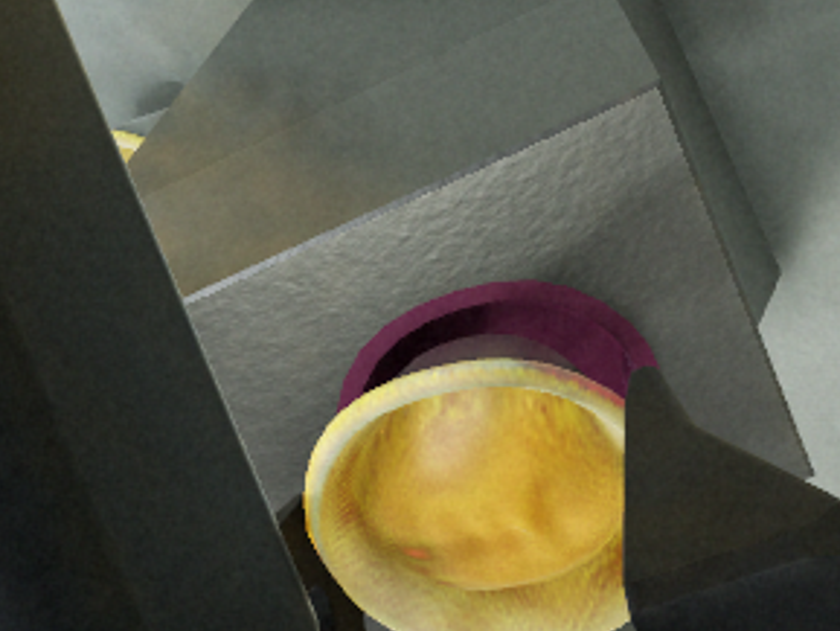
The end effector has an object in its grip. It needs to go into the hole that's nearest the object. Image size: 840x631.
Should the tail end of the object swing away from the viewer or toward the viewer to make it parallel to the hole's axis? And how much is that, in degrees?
2.8° away
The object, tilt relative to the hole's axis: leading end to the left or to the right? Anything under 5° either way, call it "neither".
Right
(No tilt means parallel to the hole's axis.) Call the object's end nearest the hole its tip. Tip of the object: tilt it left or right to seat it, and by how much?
Left by 6.4°
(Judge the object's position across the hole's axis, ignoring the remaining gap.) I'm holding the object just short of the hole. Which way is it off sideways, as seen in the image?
Left.
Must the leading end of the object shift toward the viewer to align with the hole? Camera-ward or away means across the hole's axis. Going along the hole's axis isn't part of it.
No
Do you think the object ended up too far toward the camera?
Yes
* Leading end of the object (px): [490, 420]
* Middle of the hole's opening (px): [500, 423]
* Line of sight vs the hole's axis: 38.6°
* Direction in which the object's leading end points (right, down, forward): [0.04, -0.57, 0.82]
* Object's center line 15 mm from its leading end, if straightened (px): [505, 486]
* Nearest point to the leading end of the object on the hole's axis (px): [506, 451]
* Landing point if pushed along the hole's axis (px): [484, 393]
